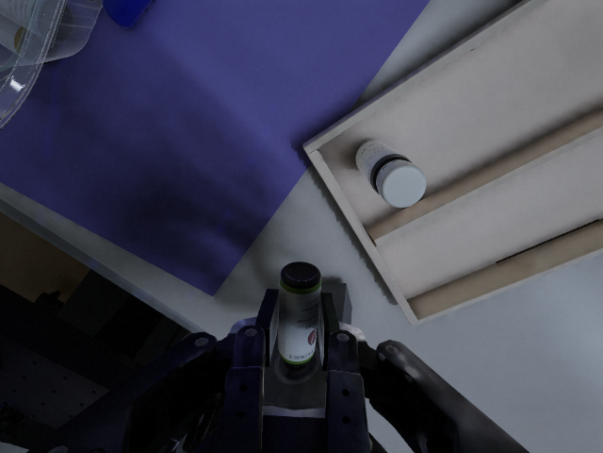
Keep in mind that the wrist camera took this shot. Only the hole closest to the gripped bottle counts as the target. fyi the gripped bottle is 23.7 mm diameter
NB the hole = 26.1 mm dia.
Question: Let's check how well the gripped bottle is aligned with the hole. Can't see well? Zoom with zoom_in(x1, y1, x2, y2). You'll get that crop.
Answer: zoom_in(200, 240, 400, 440)
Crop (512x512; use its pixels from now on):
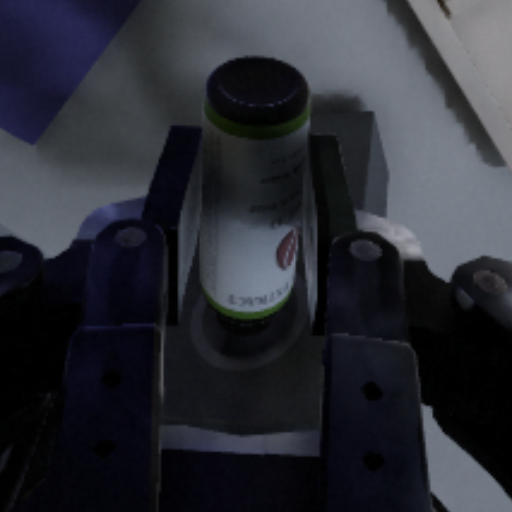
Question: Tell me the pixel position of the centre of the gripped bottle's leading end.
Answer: (244, 307)
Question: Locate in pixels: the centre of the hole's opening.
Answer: (249, 310)
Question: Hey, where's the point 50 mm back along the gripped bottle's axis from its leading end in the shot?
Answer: (253, 155)
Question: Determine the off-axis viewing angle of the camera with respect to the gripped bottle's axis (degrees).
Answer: 38.6°
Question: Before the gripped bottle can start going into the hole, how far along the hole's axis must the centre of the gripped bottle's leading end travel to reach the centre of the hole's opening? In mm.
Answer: 3.8 mm
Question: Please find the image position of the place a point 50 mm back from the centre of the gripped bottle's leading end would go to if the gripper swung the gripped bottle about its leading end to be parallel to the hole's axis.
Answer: (186, 160)
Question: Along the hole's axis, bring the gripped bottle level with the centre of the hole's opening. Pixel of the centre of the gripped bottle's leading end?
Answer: (248, 317)
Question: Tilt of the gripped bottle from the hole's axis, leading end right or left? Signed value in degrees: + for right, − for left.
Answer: -16.8
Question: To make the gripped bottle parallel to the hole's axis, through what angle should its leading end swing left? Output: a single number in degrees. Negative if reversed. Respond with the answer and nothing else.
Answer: -16.8
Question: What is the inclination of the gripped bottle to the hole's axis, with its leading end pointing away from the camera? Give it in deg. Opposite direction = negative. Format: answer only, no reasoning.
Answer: 6.3
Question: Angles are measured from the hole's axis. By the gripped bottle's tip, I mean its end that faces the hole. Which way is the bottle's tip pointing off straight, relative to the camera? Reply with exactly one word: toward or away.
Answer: away
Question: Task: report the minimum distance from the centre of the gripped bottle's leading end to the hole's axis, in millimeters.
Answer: 2.0 mm
